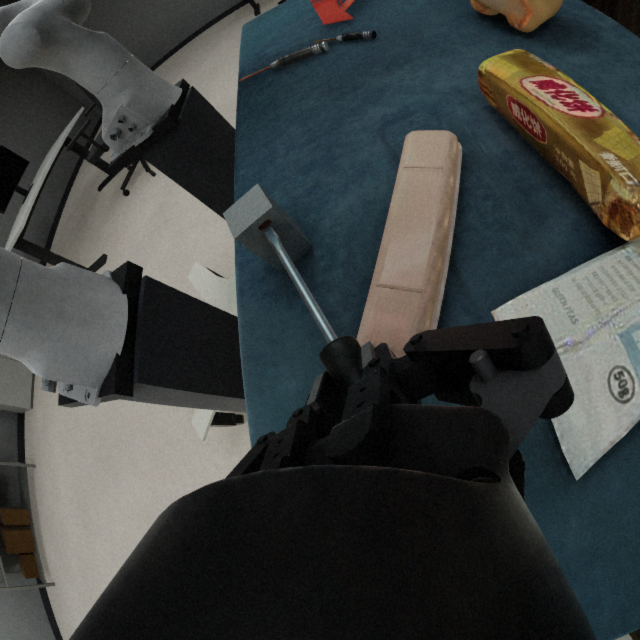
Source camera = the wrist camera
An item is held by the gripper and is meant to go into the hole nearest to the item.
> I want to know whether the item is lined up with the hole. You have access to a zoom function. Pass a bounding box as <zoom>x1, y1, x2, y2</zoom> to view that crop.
<zoom>210, 180, 310, 280</zoom>
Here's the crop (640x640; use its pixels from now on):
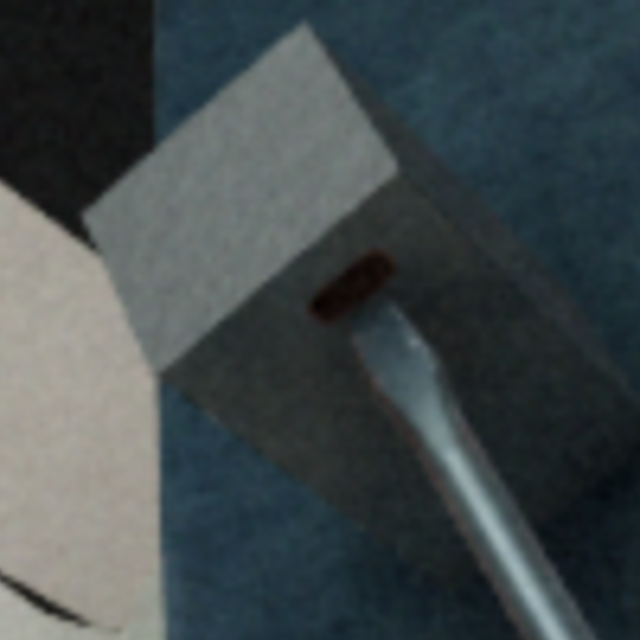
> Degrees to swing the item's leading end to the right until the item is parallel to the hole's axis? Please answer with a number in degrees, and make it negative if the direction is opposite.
1
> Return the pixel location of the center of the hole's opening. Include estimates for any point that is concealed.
[352, 287]
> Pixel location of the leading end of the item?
[370, 315]
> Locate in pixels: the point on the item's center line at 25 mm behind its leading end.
[455, 457]
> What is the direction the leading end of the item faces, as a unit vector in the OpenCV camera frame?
[-0.45, -0.76, 0.47]
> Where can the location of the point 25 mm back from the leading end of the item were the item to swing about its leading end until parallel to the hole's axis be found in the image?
[453, 460]
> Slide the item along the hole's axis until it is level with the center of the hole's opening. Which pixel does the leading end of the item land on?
[361, 300]
